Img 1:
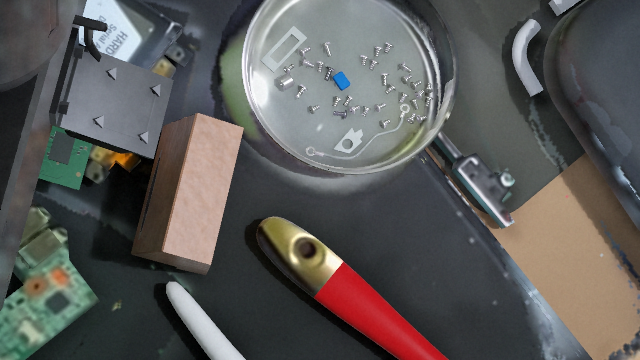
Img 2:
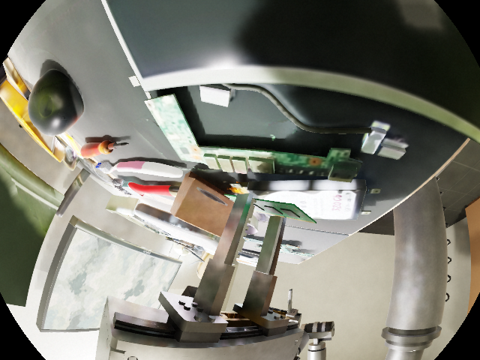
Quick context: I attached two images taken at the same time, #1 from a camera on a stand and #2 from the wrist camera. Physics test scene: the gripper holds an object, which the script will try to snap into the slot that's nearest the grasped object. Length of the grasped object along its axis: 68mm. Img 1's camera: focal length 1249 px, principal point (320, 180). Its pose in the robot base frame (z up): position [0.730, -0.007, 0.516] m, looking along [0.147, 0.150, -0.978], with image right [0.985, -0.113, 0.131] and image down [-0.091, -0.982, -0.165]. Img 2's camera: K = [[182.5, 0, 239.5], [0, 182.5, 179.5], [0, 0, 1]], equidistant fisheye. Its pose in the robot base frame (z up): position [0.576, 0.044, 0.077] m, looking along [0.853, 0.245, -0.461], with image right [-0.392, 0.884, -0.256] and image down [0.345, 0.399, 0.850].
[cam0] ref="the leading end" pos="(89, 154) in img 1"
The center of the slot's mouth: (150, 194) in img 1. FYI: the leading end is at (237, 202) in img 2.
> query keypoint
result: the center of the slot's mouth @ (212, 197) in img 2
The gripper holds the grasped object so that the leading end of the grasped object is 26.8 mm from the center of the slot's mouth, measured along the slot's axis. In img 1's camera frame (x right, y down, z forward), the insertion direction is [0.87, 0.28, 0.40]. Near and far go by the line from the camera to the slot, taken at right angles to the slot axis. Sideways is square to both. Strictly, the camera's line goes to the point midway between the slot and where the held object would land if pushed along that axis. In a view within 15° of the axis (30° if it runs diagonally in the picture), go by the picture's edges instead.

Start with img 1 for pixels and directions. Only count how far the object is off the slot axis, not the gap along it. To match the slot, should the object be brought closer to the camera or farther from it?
Closer

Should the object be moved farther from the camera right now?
No

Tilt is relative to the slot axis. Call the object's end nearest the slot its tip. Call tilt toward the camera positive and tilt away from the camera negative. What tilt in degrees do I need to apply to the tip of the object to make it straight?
-5.4°
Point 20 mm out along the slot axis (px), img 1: (102, 180)
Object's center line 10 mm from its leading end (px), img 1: (64, 146)
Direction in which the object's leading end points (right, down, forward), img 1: [0.91, 0.29, 0.31]
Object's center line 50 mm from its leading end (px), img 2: (283, 210)
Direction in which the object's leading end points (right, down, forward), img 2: [-0.60, -0.02, 0.80]
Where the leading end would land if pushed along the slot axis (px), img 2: (222, 196)
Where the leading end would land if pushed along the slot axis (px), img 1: (152, 173)
